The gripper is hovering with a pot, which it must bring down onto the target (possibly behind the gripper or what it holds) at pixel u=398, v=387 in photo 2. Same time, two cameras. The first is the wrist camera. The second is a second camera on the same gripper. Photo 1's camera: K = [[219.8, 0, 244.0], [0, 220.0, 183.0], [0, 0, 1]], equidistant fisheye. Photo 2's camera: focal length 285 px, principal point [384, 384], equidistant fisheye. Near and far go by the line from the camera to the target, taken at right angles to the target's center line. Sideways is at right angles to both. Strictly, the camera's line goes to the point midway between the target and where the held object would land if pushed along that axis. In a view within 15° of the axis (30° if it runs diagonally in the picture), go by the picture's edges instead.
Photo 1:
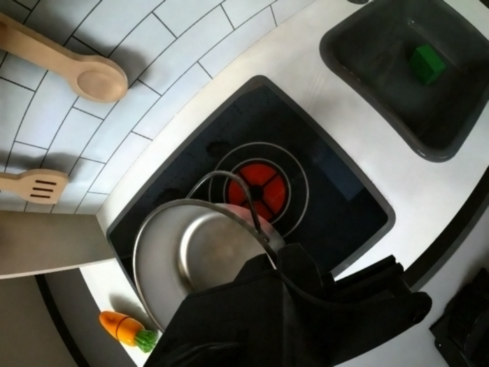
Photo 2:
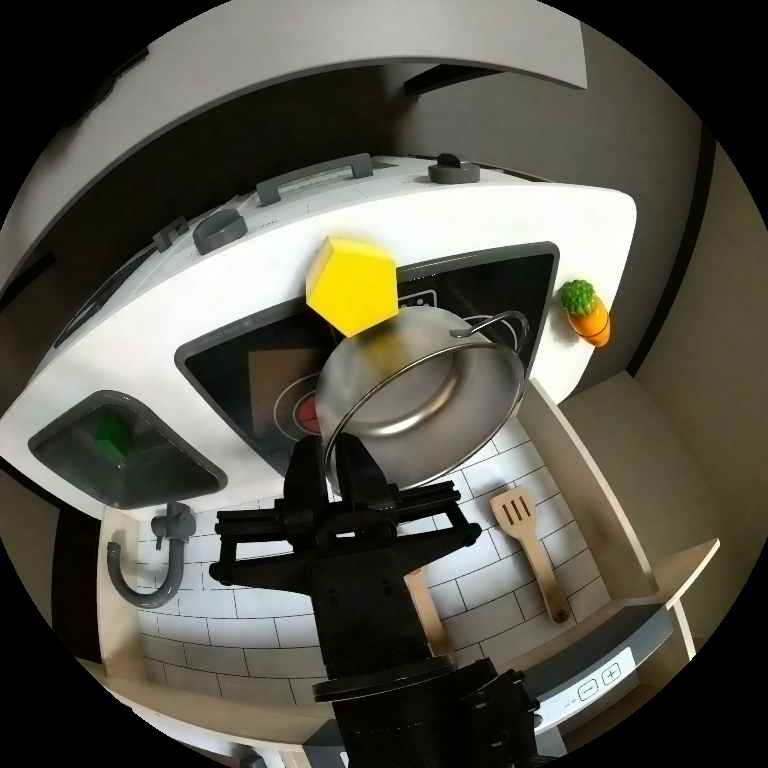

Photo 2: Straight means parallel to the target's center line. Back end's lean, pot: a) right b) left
a
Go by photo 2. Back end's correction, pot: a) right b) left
b
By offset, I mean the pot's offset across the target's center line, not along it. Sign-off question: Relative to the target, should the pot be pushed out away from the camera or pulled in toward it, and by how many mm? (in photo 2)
Out away from the camera, 33.8 mm
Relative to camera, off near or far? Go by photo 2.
Near
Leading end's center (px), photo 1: [230, 268]
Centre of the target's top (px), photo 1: [213, 236]
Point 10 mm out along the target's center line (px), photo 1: [208, 237]
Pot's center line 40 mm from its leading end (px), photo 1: [204, 287]
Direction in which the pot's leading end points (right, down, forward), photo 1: [0.38, 0.00, 0.92]
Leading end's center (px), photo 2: [395, 376]
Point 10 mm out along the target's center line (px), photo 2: [402, 396]
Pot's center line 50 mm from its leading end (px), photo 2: [433, 434]
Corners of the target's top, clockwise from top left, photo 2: [180, 360], [555, 252], [517, 401], [289, 477]
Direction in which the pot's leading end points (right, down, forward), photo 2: [-0.38, -0.65, 0.66]
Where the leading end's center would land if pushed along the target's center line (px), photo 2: [387, 357]
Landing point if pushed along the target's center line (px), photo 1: [238, 263]
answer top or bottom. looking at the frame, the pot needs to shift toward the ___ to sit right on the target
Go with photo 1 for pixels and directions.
top
